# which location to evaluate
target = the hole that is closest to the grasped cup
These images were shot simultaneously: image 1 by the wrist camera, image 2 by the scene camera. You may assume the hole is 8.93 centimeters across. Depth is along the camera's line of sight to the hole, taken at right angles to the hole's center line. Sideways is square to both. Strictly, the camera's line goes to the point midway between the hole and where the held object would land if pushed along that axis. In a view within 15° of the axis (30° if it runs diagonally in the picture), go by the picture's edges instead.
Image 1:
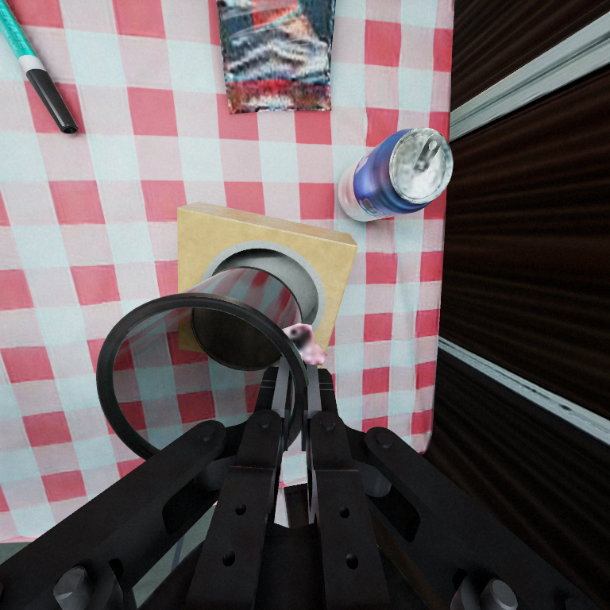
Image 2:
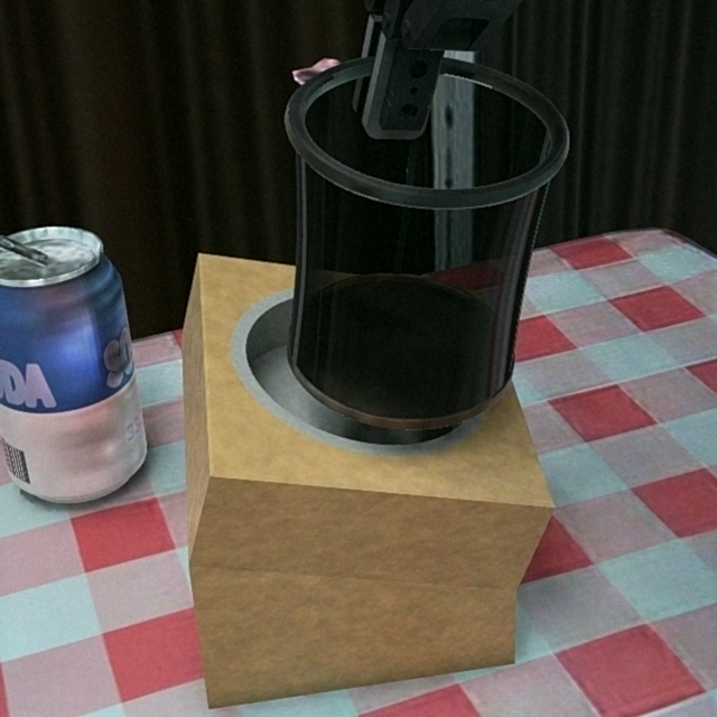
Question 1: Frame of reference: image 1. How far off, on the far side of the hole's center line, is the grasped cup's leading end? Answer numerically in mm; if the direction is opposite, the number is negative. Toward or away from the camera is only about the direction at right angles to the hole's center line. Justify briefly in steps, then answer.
Image 1: leading end at (247, 320), hole at (263, 302)
Image 2: leading end at (400, 350), hole at (361, 364)
Let g be the gap along the axis, d the offset away from image 1's camera, and s the offset to the right in image 1
s ≈ -6.9 mm
In image 1 it looks 16.9 mm out along the axis: 0.46 g + 0.89 d + 0.03 s = 16.9
In image 2 it looks 9.2 mm out along the axis: 0.81 g + 0.08 d + 0.58 s = 9.2
Solving: g = 15.2 mm, d = 11.4 mm
=> 11.4
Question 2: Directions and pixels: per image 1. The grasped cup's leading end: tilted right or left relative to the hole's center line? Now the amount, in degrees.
4 degrees right
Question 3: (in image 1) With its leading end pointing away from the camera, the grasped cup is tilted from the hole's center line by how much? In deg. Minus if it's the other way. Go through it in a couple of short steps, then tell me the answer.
If it were straight, the grasped cup would be seen about 32° from end-on
It's seen about 23° from end-on
Its rear end leans 32 - 23 = 9° toward the camera, so its leading end points away from the camera
=> 9
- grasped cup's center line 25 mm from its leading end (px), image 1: (240, 333)
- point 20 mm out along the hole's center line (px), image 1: (259, 314)
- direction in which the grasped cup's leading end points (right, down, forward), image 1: [0.00, -0.28, 0.96]
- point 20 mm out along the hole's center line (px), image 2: (374, 322)
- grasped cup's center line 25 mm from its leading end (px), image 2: (406, 297)
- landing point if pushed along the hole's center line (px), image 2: (390, 382)
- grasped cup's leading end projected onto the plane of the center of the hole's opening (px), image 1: (251, 311)
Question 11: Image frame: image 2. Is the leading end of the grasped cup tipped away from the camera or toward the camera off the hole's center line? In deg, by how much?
5 degrees away
